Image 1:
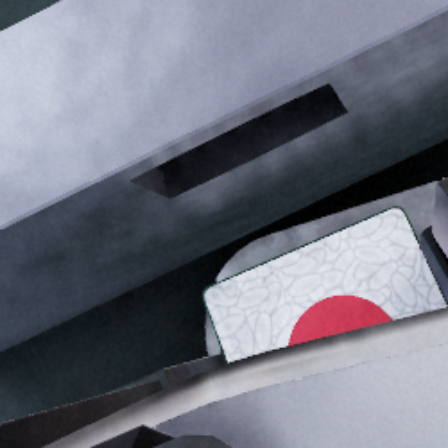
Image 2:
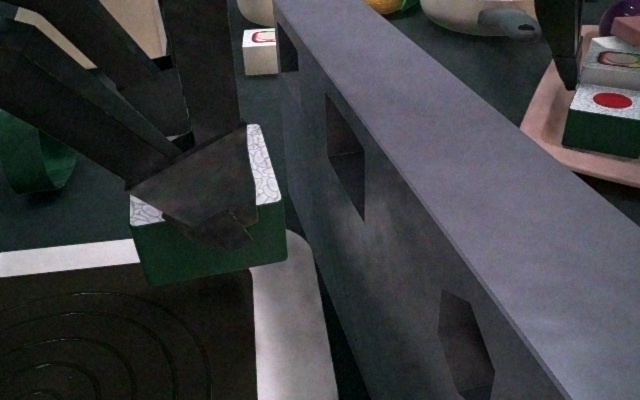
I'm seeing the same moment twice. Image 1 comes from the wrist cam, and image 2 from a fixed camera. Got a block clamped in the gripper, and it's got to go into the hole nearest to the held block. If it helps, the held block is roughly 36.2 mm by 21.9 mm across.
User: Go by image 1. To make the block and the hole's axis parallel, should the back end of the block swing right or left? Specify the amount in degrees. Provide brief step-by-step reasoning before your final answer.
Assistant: Leading end at (305, 253)
10 mm back along its center line: (328, 308)
If it were straight, that would be at (328, 307)
The difference has a component of 0.9 px left
At about 5.87 px/mm, that's 0.9 / 5.87 = 0.2 mm
Its back end leans asin(0.2 / 10) = 1° that way, so its leading end points right
So: Right, 1°
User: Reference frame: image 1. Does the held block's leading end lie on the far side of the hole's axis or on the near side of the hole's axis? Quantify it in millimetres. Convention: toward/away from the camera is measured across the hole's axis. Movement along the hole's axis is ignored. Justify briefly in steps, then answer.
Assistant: Image 1: leading end at (305, 253), hole at (244, 144)
Image 2: leading end at (274, 188), hole at (343, 153)
Let g be the gap along the axis, d the offset away from image 1's camera, and s the offset to the right in image 1
s ≈ 2.3 mm
In image 1 it looks 21.5 mm out along the axis: 0.96 g + 0.27 d = 21.5
In image 2 it looks 6.4 mm across the axis (down is positive): 0.78 d + 0.62 s = 6.4
Solving: g = 20.6 mm, d = 6.4 mm
So: Far side, 6.4 mm
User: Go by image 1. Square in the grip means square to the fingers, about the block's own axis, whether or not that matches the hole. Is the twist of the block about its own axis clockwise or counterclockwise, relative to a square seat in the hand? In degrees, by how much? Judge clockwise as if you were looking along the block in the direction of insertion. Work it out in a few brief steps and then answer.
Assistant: Across its leading end, its midline runs from (209, 294) to (400, 212)
Square in the fingers, that would run from (213, 295) to (399, 210)
So it's rolled about 9° clockwise
So: Clockwise, 9°
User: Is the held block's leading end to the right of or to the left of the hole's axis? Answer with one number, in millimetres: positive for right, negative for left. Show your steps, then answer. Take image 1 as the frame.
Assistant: Leading end at (305, 253), hole at (244, 144)
Gap along the axis ≈ 20.5 mm
Pushed straight in, it lands at (259, 148)
Its miss has a component of 12.6 px right
Scale that way ≈ 5.58 px/mm
Offset = 12.6 / 5.58 = 2.3 mm
So: 2.3
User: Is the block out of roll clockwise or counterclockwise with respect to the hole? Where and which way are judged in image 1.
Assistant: Clockwise
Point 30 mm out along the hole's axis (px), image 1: (313, 307)
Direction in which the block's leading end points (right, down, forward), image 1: [-0.37, -0.86, 0.36]
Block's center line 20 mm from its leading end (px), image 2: (201, 201)
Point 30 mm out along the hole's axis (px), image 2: (236, 171)
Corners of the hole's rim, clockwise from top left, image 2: (324, 89), (364, 148), (364, 225), (327, 158)
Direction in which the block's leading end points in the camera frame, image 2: [0.97, -0.17, 0.17]
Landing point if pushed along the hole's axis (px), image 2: (345, 176)
